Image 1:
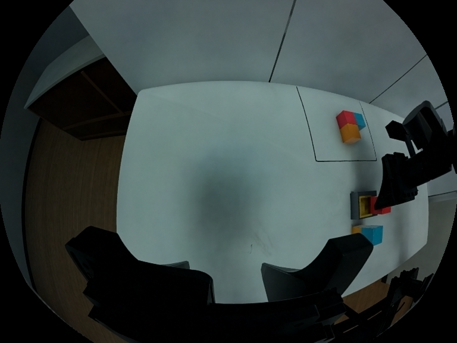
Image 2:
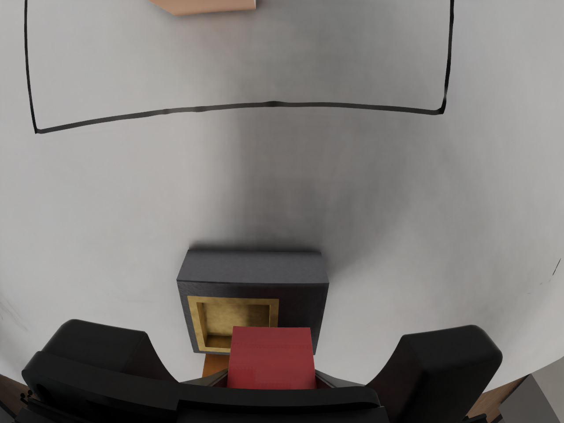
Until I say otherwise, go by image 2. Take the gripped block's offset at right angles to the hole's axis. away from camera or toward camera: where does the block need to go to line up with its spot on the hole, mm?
away from camera, 1.9 mm

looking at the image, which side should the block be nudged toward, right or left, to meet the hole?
left

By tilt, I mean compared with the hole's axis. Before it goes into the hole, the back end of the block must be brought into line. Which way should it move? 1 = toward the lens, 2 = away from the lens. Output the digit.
1

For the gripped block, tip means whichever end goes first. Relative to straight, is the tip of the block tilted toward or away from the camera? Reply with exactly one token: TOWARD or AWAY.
TOWARD

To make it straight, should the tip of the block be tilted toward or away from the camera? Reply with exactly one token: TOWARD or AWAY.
AWAY
